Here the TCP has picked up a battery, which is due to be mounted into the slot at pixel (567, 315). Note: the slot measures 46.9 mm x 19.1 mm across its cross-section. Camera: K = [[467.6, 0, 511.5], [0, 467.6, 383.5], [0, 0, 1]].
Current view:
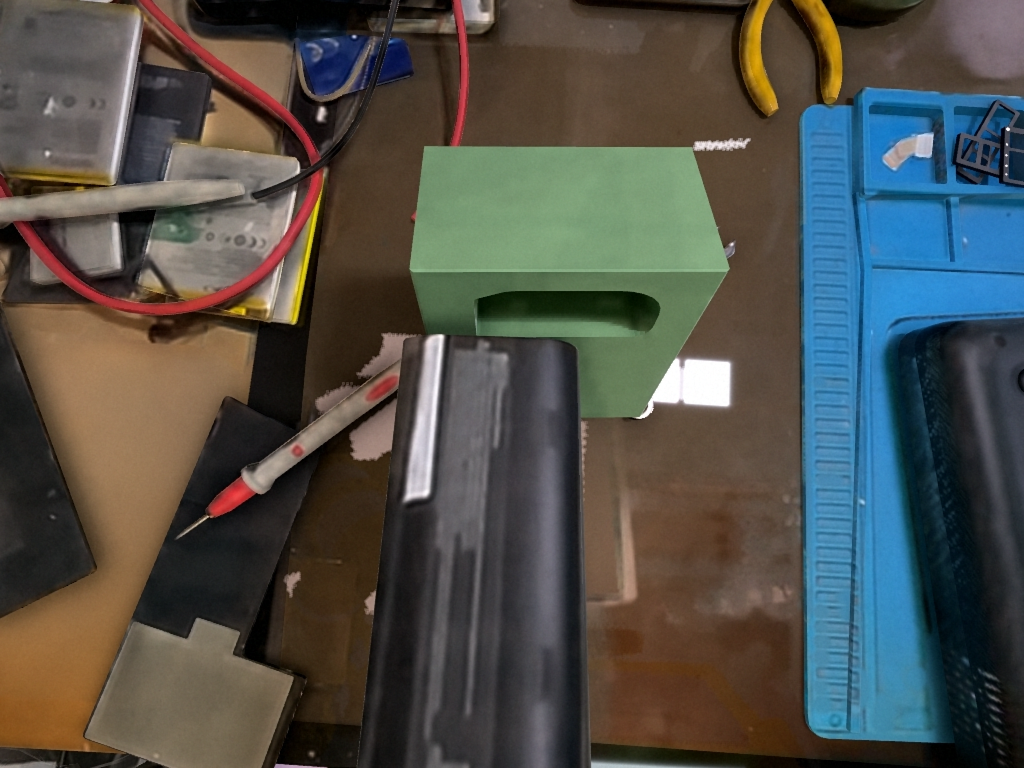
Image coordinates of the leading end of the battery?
(493, 348)

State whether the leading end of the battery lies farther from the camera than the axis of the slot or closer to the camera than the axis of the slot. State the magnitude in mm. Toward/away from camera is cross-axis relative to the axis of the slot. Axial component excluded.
farther, 8.7 mm

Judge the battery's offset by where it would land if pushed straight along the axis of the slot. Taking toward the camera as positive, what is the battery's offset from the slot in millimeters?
-8.7 mm

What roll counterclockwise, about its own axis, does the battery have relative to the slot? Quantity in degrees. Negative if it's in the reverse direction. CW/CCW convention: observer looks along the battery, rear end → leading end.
-1

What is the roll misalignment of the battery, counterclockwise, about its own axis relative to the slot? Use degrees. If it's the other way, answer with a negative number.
-1

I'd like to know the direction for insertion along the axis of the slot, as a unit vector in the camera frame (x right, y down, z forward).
[-0.01, -0.88, 0.48]

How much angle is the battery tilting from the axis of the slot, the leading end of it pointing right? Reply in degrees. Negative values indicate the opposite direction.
2

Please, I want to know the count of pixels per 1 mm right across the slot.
4.0

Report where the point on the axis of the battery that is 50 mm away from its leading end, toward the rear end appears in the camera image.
(485, 546)

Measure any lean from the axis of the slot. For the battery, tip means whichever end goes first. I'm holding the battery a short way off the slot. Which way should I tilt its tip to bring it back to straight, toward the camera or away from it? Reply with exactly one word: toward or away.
away

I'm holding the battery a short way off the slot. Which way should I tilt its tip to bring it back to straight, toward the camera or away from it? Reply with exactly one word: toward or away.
away

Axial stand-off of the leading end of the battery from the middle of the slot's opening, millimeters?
3.5 mm

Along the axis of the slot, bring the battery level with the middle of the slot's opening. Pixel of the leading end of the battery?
(493, 338)

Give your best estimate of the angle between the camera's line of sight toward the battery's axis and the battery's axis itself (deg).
66°

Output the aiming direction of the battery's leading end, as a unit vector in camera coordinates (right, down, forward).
[0.02, -0.94, 0.34]
